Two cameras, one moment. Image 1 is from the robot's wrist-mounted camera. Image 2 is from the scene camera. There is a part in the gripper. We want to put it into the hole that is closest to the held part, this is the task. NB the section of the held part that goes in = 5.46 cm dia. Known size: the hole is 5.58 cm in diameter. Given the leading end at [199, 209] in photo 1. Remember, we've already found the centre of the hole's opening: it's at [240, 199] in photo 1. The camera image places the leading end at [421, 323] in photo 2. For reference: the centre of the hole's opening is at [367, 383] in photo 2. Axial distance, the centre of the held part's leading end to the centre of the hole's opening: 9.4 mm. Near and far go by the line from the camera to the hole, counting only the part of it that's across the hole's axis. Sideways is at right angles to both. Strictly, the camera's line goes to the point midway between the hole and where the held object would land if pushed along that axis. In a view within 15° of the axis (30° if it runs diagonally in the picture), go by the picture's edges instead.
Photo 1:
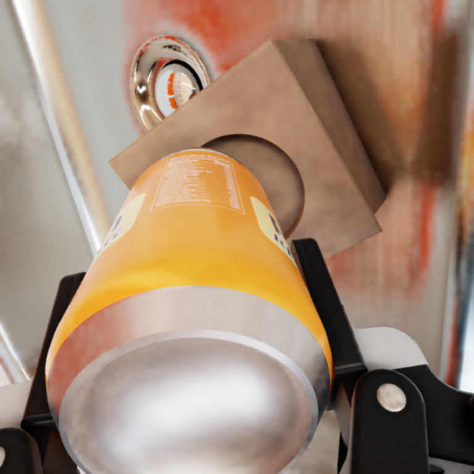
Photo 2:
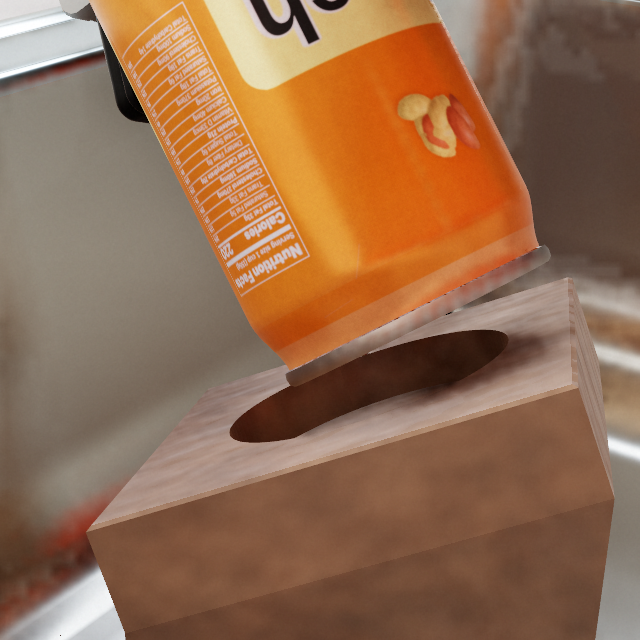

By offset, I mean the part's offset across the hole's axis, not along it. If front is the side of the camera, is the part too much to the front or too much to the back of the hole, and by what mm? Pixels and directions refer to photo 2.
Too much to the front, 10 mm.
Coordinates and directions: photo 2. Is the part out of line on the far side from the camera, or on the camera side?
On the camera side, 10 mm.
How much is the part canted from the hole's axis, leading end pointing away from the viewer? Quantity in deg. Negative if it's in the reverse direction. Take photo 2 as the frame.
-10
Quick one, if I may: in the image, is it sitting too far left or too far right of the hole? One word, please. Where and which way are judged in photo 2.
right
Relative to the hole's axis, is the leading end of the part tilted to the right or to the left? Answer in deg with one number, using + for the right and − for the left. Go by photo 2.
7
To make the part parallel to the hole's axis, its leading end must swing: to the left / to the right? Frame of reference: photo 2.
left
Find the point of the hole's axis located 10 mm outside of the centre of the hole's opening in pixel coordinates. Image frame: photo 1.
[237, 207]
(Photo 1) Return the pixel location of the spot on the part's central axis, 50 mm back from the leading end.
[197, 271]
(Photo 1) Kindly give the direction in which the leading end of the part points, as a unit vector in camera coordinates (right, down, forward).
[-0.08, -0.44, 0.89]
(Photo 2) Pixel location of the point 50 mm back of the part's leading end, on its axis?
[299, 79]
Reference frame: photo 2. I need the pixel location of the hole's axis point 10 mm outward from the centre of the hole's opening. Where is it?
[350, 334]
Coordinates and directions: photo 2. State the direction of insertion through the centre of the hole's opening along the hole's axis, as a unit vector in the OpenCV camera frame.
[0.33, 0.93, 0.16]
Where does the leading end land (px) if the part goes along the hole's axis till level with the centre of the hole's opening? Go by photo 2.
[437, 371]
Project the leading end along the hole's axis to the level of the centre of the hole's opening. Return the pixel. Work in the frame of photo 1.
[204, 202]
